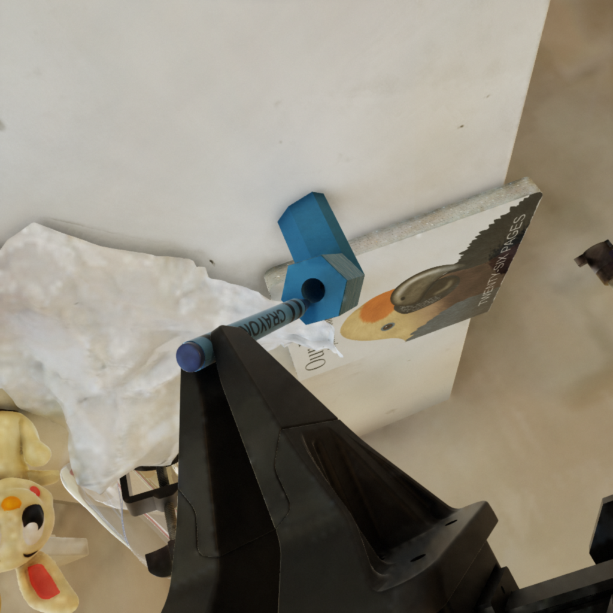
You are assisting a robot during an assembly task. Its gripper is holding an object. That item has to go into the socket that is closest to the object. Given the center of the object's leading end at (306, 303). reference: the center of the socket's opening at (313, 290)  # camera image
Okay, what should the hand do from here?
Swing the object's back end 3° towards the camera, pivoting on its leading end. Move the object 4.1 mm up in the image and 4.1 mm towards the camera. Then slide it straight in.
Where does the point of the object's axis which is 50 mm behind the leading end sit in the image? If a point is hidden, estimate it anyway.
(252, 328)
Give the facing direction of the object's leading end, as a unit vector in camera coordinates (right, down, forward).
[0.34, -0.16, 0.93]
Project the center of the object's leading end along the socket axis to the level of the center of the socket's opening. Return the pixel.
(307, 303)
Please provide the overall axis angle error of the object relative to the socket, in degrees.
4°
